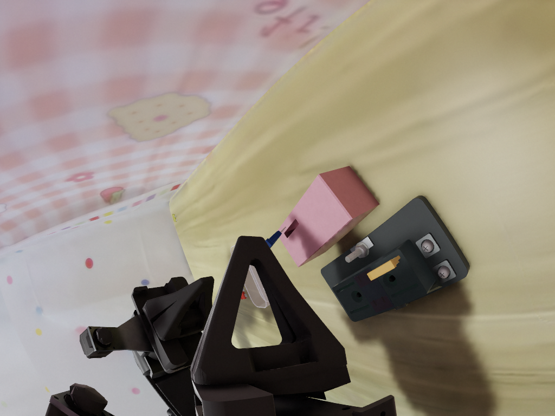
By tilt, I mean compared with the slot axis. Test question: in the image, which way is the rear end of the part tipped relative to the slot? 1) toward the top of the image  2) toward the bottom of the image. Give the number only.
2
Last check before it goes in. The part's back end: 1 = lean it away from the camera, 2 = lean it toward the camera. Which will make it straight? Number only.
1
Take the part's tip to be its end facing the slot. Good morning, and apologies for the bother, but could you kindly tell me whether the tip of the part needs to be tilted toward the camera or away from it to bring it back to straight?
Toward
